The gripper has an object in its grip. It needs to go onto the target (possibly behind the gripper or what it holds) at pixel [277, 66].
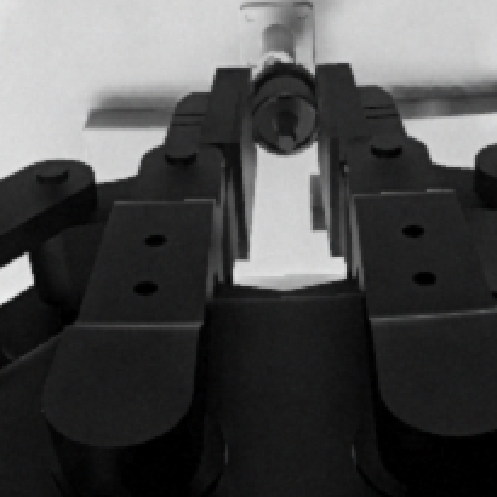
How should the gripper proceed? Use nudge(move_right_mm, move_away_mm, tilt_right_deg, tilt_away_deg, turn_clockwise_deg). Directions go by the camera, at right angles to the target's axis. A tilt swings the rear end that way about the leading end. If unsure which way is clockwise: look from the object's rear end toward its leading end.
nudge(-1.5, 1.9, 0, 4, 0)
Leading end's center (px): (284, 94)
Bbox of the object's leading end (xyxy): [249, 61, 320, 125]
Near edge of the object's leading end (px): (284, 61)
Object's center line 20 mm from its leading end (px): (285, 138)
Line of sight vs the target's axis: 26°
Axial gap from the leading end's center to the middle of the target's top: 17.0 mm
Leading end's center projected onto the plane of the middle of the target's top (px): (284, 58)
